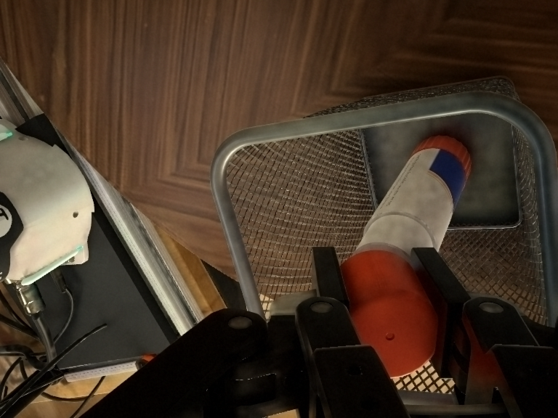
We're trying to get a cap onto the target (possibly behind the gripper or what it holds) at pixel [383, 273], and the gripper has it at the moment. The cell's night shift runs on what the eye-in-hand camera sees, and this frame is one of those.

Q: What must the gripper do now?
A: Swing the cap's tail end 20.2° left and 17.4° to the far side, pivoting on its leading end. Shift the cap 1 mm to the far side. Then guide it straight on.
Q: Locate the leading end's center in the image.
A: (373, 290)
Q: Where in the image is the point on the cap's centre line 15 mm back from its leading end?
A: (382, 315)
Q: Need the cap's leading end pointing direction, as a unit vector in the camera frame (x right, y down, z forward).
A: [0.00, -0.32, 0.95]
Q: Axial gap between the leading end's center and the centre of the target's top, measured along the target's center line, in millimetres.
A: 11 mm
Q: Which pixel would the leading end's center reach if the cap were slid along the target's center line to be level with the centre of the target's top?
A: (383, 272)
